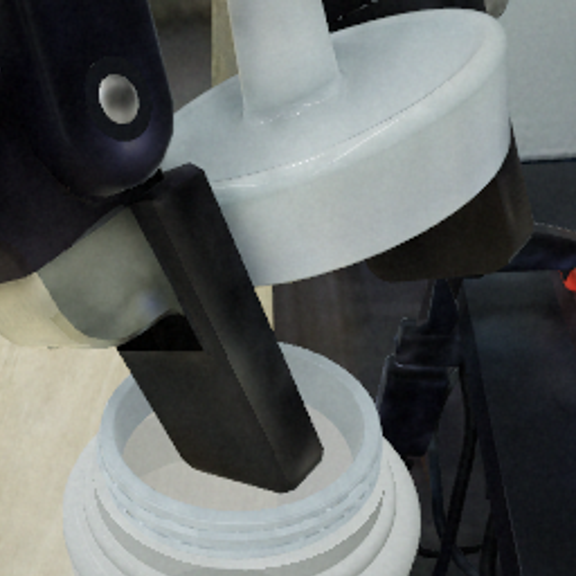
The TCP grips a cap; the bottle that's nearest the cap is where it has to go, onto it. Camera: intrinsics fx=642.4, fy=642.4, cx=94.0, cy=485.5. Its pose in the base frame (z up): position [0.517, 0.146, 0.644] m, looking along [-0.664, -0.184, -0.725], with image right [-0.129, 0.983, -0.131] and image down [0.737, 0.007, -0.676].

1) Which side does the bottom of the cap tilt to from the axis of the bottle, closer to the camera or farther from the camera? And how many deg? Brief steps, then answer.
If it were straight, the cap would be seen about 66° from end-on
It's seen about 67° from end-on
Its top leans 67 - 66 = 1° farther from the camera, so its bottom points closer to the camera
Answer: Closer, 1 degree
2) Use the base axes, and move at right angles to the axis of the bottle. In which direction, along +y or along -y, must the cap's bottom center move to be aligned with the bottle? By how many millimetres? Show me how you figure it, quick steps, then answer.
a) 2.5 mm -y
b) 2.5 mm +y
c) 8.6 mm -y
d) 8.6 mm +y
Move right ≈ -6.9 mm, along [0.09, 1.00, 0.00]
Move farther from the camera ≈ -19.2 mm, along [-1.00, 0.09, 0.00]
y: -6.9 × 1.0 + -19.2 × 0.09 = -8.6 mm
Answer: c
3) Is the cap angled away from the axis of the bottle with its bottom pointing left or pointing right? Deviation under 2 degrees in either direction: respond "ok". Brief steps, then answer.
Bottom at [310, 191]
10 mm back along its center line: [293, 103]
If it were straight, that would be at [321, 97]
The difference has a component of 27.5 px left
At about 9.68 px/mm, that's 27.5 / 9.68 = 2.8 mm
Its top leans asin(2.8 / 10) = 16° that way, so its bottom points right
Answer: Right
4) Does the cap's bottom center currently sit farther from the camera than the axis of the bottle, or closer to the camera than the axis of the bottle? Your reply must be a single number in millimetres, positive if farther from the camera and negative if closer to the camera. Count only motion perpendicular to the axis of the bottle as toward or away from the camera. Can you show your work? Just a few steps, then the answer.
Bottom at [310, 191], bottle at [234, 417]
Gap along the axis ≈ 19.2 mm
Pushed straight on, it lands at [295, 329]
Its miss has a component of 89.6 px farther from the camera
Scale that way ≈ 4.68 px/mm
Offset = 89.6 / 4.68 = 19.1 mm
Answer: 19.1
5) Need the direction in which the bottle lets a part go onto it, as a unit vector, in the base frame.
[0.00, 0.00, -1.00]
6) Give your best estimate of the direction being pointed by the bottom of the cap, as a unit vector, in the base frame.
[0.03, 0.28, -0.96]
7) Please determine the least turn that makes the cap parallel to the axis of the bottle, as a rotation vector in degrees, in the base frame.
[-16, 2, 0]
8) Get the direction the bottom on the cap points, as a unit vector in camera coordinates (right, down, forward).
[0.40, 0.67, 0.62]
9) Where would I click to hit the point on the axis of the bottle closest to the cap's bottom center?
[239, 275]
